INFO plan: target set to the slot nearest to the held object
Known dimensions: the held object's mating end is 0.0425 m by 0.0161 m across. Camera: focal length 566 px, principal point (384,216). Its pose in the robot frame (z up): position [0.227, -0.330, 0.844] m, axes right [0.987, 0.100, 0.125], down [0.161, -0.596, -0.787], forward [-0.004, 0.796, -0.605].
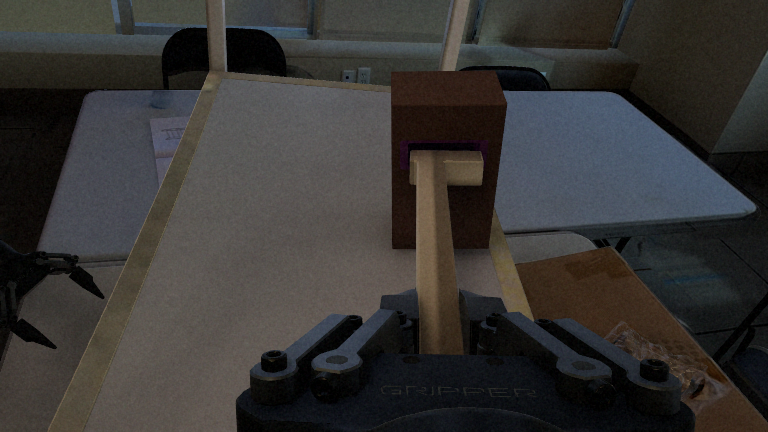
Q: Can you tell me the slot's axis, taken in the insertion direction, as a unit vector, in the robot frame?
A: [-0.10, 1.00, 0.00]
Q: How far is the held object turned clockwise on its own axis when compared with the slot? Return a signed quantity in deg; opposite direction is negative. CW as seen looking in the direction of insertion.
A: 0
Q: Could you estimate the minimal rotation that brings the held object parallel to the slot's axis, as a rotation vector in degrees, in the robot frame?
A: [7, 1, 3]
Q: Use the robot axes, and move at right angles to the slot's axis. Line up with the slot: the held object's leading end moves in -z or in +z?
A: +z
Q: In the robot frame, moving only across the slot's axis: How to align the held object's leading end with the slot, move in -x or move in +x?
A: -x
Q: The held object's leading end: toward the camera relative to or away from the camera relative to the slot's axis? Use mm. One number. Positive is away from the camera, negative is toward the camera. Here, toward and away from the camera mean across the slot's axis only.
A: 3
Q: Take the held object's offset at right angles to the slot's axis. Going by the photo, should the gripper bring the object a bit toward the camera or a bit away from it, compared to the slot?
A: A bit toward the camera, 3 mm.
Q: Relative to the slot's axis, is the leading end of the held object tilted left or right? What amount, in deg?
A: 1 degree right
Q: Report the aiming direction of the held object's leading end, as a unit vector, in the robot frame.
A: [-0.04, 0.99, -0.12]
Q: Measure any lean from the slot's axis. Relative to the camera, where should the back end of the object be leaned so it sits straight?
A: Away from the camera
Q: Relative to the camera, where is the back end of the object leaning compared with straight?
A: Toward the camera
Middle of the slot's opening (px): (443,154)
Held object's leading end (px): (445,162)
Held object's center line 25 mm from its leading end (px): (447,180)
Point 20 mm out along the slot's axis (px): (446,173)
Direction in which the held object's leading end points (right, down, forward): [0.05, -0.51, 0.86]
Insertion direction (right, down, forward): [0.01, -0.61, 0.79]
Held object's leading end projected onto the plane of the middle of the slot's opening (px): (444,159)
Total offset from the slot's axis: 3 mm
